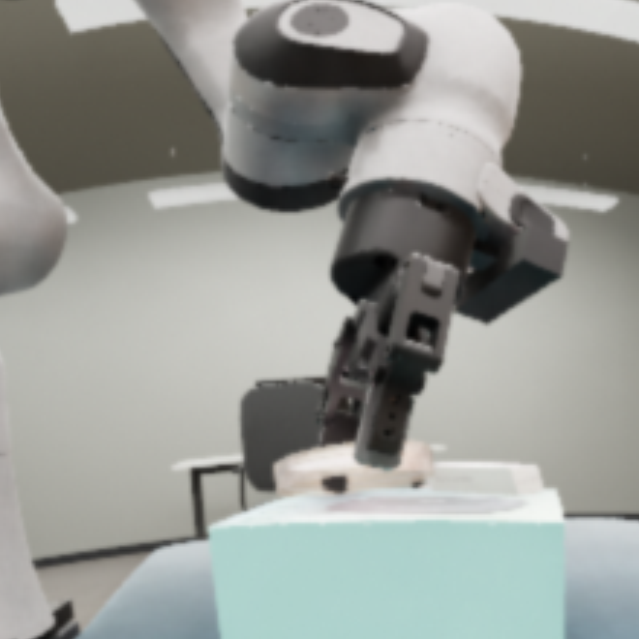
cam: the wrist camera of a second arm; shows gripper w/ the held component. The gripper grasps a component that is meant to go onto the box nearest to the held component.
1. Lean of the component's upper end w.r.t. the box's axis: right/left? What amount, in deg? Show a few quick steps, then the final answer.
Bottom at (355, 483)
10 mm back along its center line: (353, 465)
If it were straight, that would be at (354, 465)
The difference has a component of 1.5 px left
At about 1.91 px/mm, that's 1.5 / 1.91 = 0.8 mm
Its upper end leans asin(0.8 / 10) = 5° that way, so its bottom points right
So: Left, 5°
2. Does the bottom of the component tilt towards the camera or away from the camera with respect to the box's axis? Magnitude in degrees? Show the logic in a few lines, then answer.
If it were straight, the component would be seen about 86° from end-on
It's seen about 97° from end-on
Its upper end leans 97 - 86 = 11° away from the camera, so its bottom points towards the camera
So: Towards, 11°
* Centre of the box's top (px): (408, 499)
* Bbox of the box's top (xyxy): [206, 488, 565, 525]
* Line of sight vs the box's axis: 84°
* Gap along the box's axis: 10.3 mm
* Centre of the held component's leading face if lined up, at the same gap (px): (408, 480)
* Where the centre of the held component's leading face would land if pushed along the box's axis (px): (356, 502)
